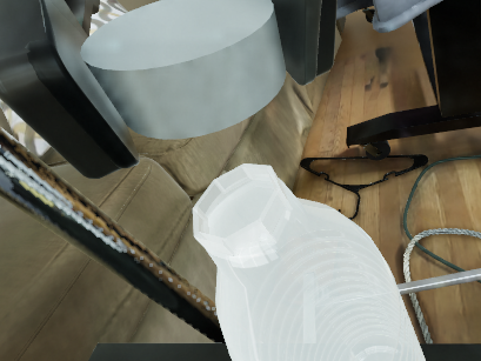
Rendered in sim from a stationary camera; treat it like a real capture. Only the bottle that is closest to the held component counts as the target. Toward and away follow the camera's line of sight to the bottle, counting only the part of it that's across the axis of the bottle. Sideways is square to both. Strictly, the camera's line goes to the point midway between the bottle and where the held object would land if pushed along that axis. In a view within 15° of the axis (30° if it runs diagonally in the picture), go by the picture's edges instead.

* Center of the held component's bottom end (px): (207, 82)
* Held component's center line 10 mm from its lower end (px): (187, 32)
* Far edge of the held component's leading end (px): (185, 54)
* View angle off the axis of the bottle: 50 degrees
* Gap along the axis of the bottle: 32.6 mm
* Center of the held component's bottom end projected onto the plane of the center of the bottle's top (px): (276, 192)

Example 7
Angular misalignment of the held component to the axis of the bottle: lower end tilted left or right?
Left

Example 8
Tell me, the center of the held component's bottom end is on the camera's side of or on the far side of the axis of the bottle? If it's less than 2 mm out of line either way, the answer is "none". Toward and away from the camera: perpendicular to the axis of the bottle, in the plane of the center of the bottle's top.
Camera's side

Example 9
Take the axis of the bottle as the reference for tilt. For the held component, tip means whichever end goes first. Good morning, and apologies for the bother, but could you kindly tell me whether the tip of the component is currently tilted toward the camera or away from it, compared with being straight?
Away

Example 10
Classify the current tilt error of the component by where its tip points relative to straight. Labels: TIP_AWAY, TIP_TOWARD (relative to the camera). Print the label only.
TIP_AWAY
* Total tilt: 13 degrees
